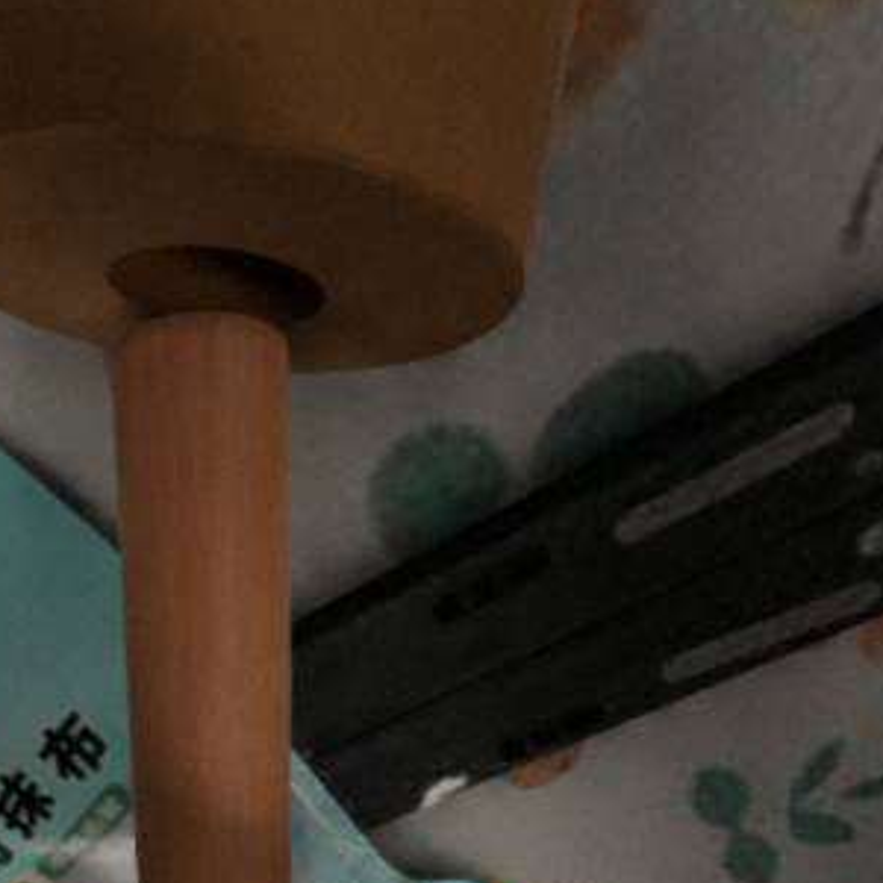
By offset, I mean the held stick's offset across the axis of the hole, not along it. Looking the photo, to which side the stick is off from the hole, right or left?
Left
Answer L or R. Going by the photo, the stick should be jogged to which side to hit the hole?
R
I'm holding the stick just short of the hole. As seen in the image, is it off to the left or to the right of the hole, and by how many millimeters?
To the left, 2 mm
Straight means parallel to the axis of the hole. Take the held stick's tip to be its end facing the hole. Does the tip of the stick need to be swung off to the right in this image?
Yes.
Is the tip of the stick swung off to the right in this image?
No.
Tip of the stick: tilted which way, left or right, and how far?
8° to the left
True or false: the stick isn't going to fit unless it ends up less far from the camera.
True
